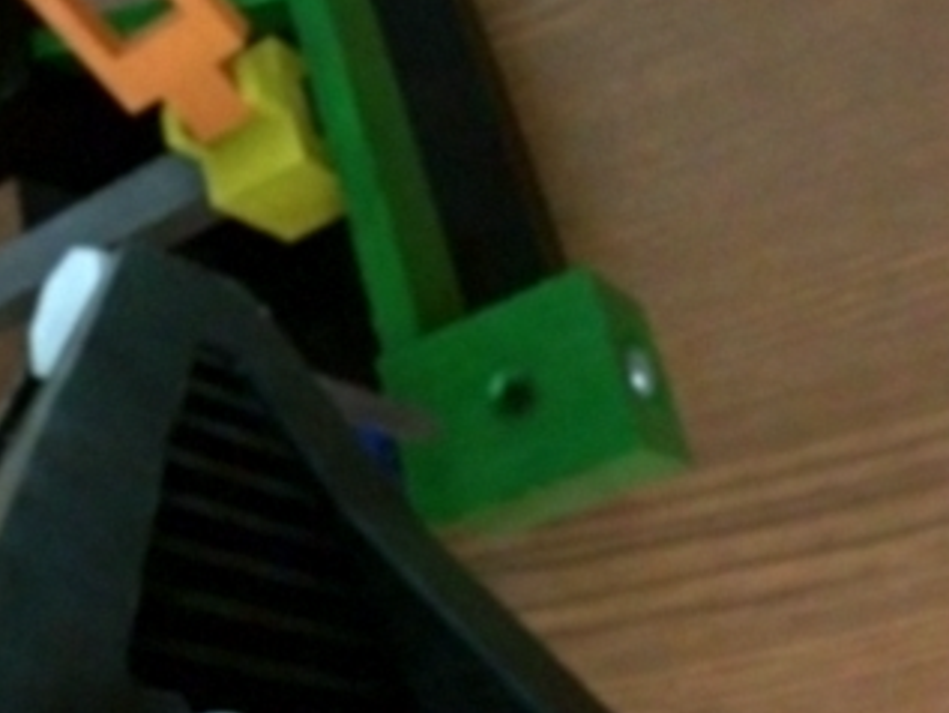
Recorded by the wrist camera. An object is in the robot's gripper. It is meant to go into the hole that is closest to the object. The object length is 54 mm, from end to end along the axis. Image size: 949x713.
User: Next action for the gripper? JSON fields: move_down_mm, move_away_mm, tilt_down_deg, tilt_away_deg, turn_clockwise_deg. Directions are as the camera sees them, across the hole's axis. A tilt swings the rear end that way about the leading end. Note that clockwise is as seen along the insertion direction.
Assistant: {"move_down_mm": -7.4, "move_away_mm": 1.9, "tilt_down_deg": 0, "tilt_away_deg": -20, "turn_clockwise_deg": 0}
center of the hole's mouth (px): [513, 396]
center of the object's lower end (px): [440, 431]
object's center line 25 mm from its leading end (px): [285, 384]
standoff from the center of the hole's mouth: 22.1 mm
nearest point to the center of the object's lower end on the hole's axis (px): [445, 372]
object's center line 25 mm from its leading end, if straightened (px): [338, 404]
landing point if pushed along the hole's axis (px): [509, 449]
